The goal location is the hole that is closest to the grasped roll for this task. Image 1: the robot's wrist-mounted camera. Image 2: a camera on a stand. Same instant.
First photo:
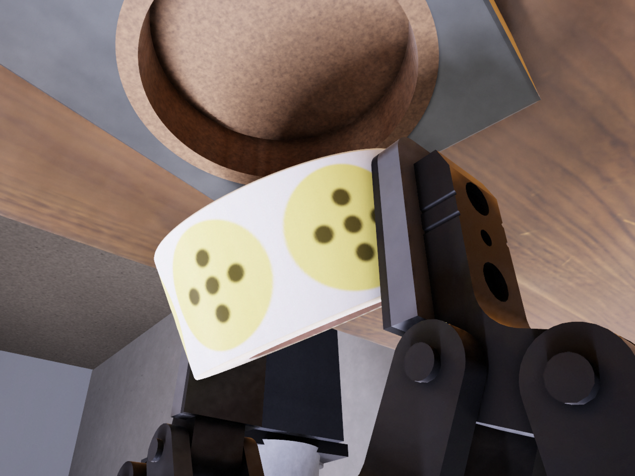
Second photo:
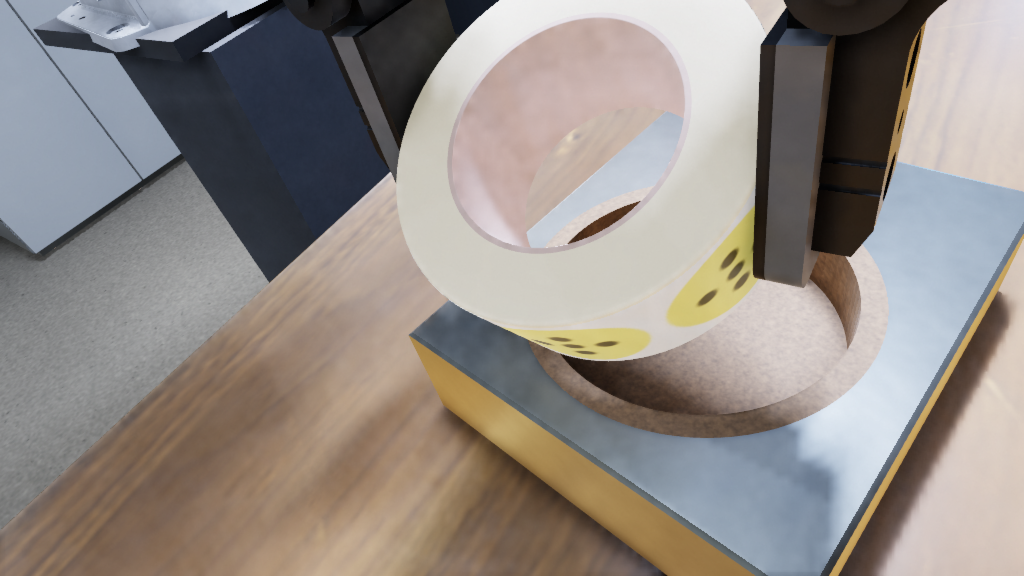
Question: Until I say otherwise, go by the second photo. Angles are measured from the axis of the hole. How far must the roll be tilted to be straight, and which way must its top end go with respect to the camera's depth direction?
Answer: 26 degrees, top end away from the camera

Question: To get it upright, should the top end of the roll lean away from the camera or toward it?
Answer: away

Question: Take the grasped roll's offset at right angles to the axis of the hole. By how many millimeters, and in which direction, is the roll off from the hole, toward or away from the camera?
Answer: 4.6 mm toward the camera

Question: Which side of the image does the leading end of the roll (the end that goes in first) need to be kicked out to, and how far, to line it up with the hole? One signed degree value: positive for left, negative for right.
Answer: 14°

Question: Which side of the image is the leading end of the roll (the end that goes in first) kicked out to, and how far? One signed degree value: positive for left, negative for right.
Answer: -14°

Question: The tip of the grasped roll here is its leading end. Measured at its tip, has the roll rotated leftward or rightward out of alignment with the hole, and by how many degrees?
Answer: Rightward, 14°

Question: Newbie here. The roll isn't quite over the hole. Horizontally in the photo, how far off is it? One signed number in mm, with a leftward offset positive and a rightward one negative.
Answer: +14.1 mm

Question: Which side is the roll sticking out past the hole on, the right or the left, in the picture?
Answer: left

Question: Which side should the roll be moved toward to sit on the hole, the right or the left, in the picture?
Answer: right
